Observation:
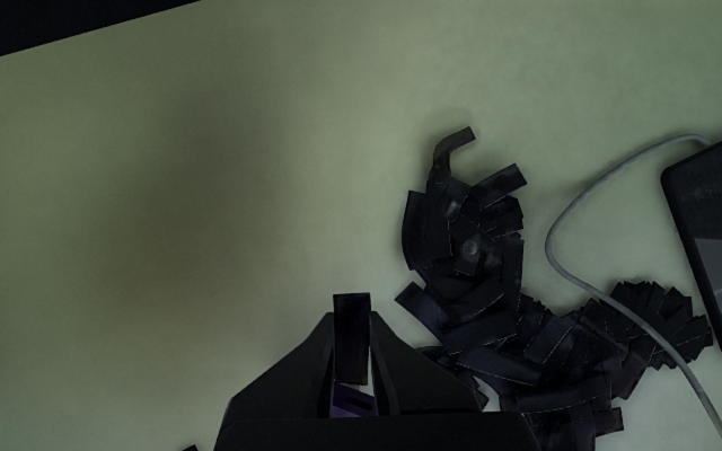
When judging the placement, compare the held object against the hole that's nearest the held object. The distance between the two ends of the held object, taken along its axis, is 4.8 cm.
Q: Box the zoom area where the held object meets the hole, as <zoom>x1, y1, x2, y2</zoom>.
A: <zoom>270, 271, 450, 451</zoom>
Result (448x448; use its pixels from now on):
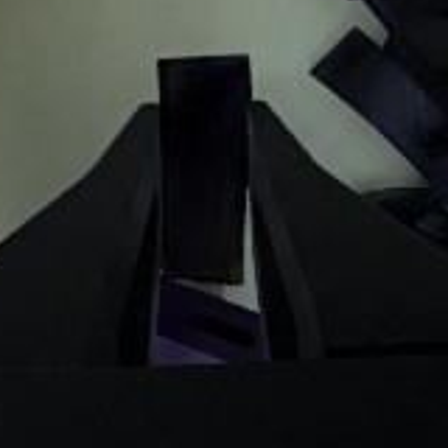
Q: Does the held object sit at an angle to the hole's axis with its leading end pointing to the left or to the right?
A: Right
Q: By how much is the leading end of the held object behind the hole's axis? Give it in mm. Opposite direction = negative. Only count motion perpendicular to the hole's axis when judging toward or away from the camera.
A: +6
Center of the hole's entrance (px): (207, 324)
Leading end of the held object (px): (202, 282)
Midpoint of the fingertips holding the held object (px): (203, 131)
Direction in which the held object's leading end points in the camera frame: [-0.04, 0.93, 0.36]
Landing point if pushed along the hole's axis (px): (198, 293)
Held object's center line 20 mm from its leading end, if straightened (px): (234, 200)
